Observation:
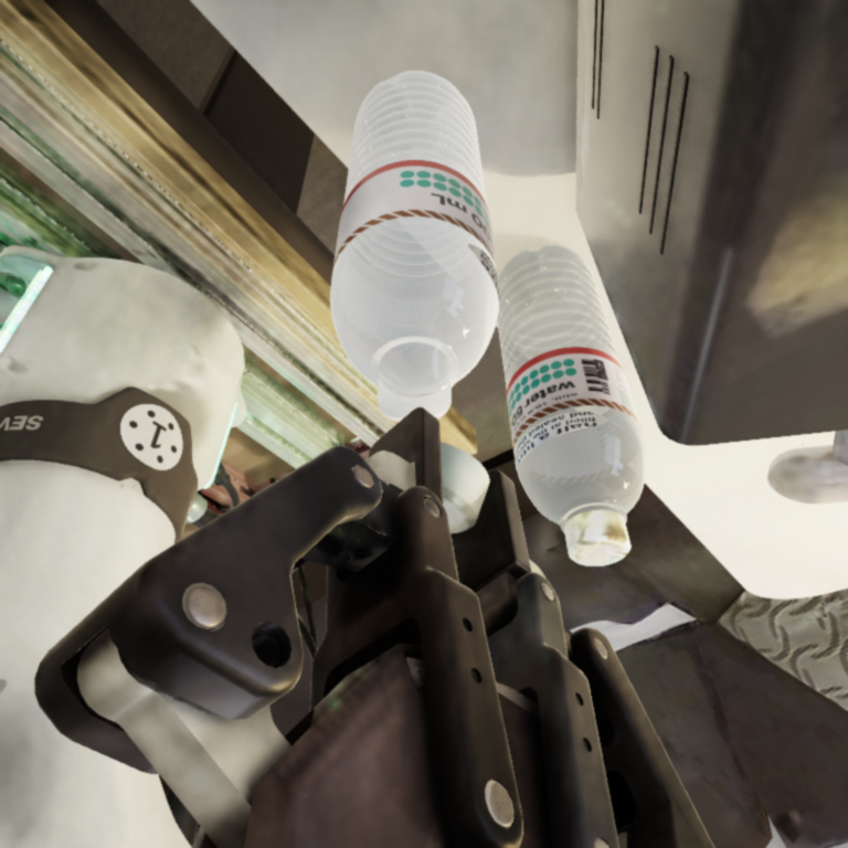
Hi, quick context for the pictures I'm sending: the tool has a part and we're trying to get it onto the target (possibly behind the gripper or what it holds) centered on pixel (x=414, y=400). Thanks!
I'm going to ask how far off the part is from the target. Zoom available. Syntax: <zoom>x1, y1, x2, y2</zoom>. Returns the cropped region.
<zoom>350, 340, 550, 540</zoom>
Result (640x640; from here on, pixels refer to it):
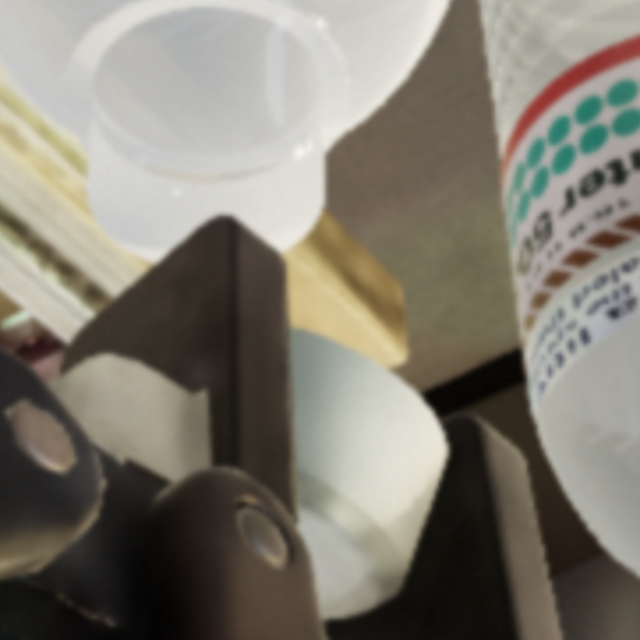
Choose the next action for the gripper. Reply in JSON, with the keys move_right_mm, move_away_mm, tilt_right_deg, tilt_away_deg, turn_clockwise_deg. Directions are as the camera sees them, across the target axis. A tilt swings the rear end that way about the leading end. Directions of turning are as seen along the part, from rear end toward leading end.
{"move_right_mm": -8.7, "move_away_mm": 2.8, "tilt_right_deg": 21, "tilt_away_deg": -5, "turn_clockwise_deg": 0}
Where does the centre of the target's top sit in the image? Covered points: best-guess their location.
(206, 194)
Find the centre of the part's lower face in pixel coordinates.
(301, 412)
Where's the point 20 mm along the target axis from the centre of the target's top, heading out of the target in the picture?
(205, 352)
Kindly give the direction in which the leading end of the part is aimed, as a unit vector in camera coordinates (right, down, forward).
[0.35, -0.77, 0.53]
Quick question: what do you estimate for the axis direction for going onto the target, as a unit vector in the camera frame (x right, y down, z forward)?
[-0.01, -0.76, 0.64]
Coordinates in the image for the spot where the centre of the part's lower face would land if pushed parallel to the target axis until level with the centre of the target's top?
(293, 173)
